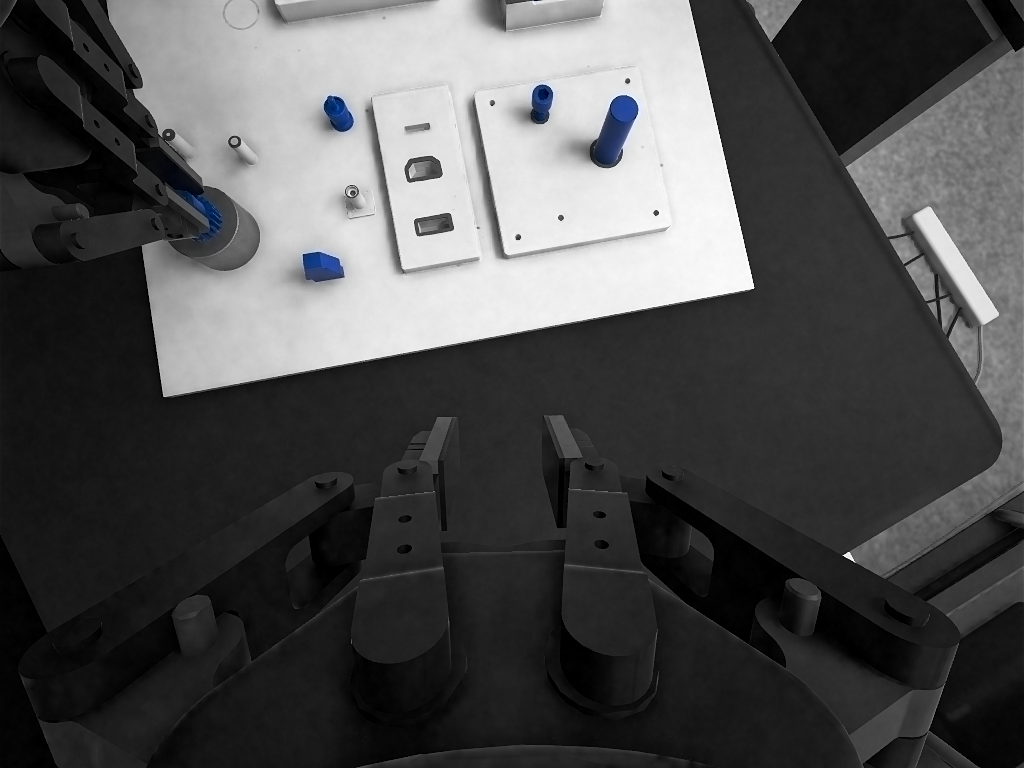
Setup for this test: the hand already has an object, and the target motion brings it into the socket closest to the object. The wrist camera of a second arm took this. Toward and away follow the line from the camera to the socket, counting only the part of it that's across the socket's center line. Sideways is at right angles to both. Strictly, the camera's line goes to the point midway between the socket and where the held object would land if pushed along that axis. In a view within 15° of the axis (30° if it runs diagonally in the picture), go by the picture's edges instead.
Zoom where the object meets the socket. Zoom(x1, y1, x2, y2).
zoom(140, 170, 270, 300)
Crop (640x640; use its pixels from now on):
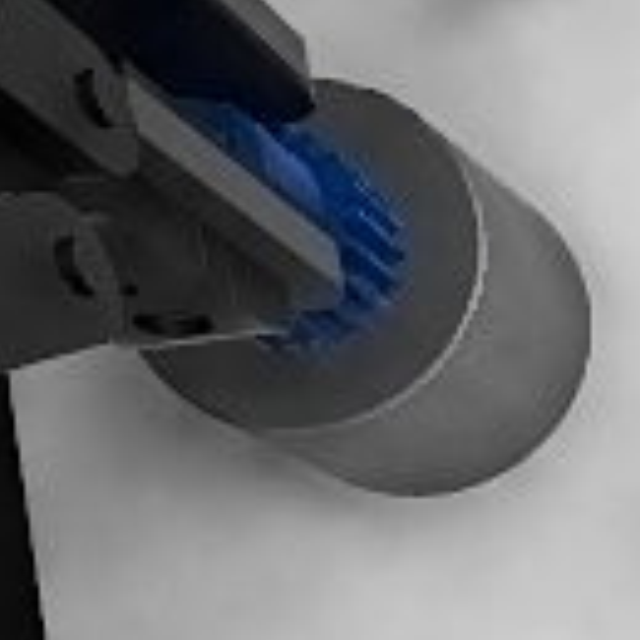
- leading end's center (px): (301, 257)
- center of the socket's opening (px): (296, 252)
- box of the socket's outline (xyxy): [194, 155, 397, 349]
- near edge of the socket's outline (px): (379, 305)
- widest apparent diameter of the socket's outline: 205 px
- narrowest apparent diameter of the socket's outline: 192 px
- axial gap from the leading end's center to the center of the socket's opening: 0.0131 m
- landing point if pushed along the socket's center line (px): (375, 305)
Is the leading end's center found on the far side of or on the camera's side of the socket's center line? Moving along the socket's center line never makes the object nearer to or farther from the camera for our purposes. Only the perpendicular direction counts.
camera's side
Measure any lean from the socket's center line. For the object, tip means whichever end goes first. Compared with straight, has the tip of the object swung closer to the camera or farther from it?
farther
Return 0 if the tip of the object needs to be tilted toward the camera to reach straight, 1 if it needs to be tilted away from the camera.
0
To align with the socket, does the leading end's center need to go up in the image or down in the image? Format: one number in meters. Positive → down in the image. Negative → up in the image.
-0.0002
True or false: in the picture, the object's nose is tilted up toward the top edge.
False
